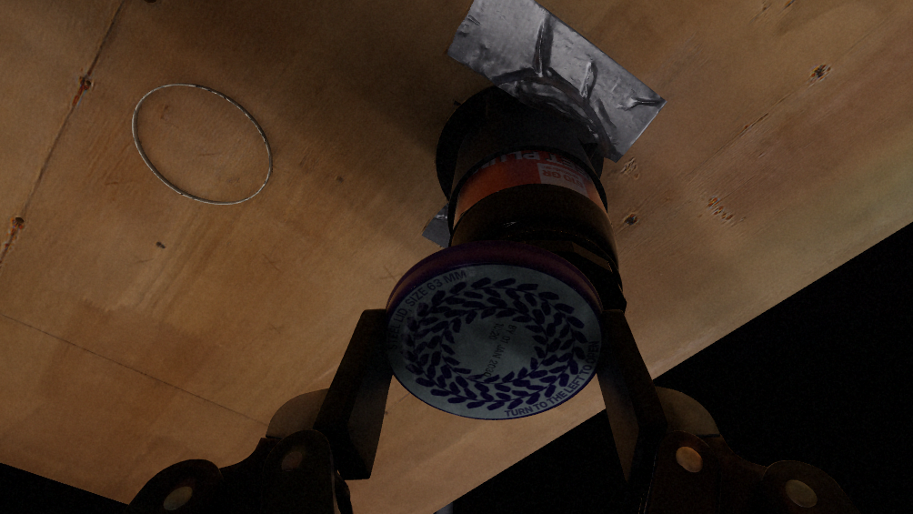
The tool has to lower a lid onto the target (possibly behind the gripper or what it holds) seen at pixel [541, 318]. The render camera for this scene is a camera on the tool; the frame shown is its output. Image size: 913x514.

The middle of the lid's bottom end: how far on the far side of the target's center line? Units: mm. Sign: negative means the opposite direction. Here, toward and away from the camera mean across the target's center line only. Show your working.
Leading end at [494, 329], target at [541, 318]
Gap along the axis ≈ 13.9 mm
Pushed straight on, it lands at [494, 297]
Its miss has a component of 23.4 px closer to the camera
Scale that way ≈ 2.16 px/mm
Offset = 23.4 / 2.16 = 10.8 mm
=> -10.8

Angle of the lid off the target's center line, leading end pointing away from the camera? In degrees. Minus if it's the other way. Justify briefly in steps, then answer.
If it were straight, the lid would be seen about 47° from end-on
It's seen about 46° from end-on
Its rear end leans 47 - 46 = 1° closer to the camera, so its leading end points farther from the camera
=> 1
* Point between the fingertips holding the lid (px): [494, 318]
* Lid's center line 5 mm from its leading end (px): [494, 342]
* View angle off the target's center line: 46°
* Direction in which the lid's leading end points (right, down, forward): [-0.01, -0.46, 0.89]
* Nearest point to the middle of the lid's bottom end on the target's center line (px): [545, 350]
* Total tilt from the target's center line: 1°
